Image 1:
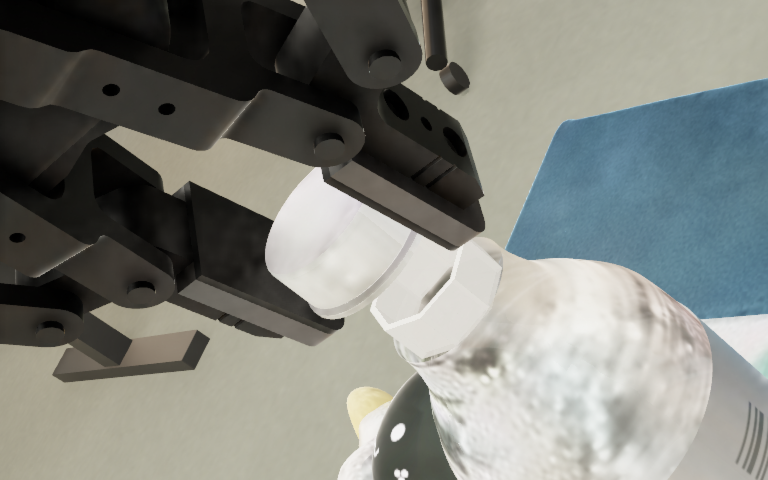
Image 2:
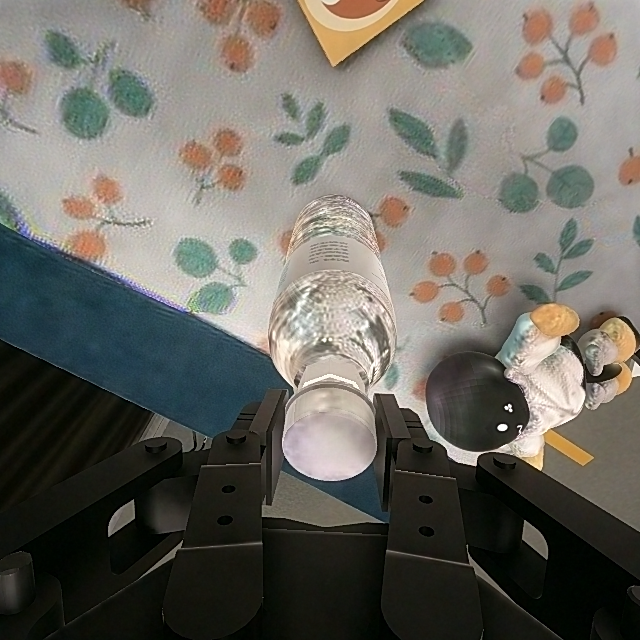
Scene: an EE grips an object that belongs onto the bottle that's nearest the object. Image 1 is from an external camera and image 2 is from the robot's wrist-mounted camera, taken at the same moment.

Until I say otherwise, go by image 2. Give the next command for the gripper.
Move the object 4 mm away from the camera. Then push it straight on.
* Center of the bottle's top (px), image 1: (416, 274)
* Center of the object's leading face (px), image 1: (369, 249)
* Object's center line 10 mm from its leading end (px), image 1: (332, 220)
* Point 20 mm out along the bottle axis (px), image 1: (344, 218)
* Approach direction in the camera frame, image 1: [0.70, 0.55, 0.45]
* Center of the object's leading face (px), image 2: (330, 418)
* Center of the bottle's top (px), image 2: (330, 402)
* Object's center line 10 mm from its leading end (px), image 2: (329, 439)
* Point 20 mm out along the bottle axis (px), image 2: (330, 441)
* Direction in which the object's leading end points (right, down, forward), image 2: [0.04, -0.47, 0.88]
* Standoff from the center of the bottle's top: 13 mm
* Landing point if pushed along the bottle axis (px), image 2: (330, 394)
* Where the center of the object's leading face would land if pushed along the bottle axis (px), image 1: (417, 287)
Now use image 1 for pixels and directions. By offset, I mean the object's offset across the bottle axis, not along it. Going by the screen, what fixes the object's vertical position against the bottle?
Bring it higher
